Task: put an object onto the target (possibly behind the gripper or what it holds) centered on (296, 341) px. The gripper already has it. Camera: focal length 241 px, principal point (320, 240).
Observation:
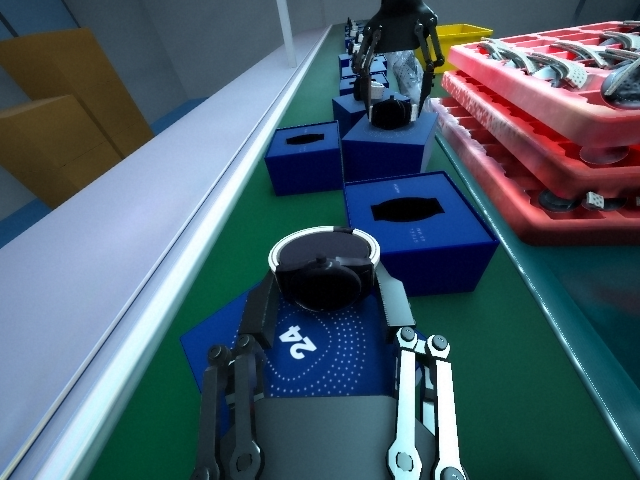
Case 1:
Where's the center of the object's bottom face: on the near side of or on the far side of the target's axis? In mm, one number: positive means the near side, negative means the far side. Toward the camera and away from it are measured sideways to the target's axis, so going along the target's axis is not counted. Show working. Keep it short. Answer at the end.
Bottom at (328, 308), target at (296, 341)
Gap along the axis ≈ 12.8 mm
Pushed straight on, it lands at (330, 317)
Its miss has a component of 8.8 px to the far side
Scale that way ≈ 1.37 px/mm
Offset = 8.8 / 1.37 = 6.4 mm
=> -6.4

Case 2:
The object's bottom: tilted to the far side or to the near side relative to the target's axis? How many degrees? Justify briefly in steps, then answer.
Bottom at (328, 308)
30 mm back along its center line: (323, 278)
If it were straight, that would be at (322, 282)
The difference has a component of 3.7 px to the far side
At about 1.4 px/mm, that's 3.7 / 1.4 = 2.6 mm
Its back end leans asin(2.6 / 30) = 5° that way, so its bottom points to the near side
=> 5 degrees to the near side

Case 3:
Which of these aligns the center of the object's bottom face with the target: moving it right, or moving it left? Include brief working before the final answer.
Bottom at (328, 308), target at (296, 341)
Gap along the axis ≈ 12.8 mm
Pushed straight on, it lands at (330, 317)
Its miss has a component of 40.0 px right
Scale that way ≈ 1.47 px/mm
Offset = 40.0 / 1.47 = 27.2 mm
=> Left
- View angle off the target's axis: 26 degrees
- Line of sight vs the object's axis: 36 degrees
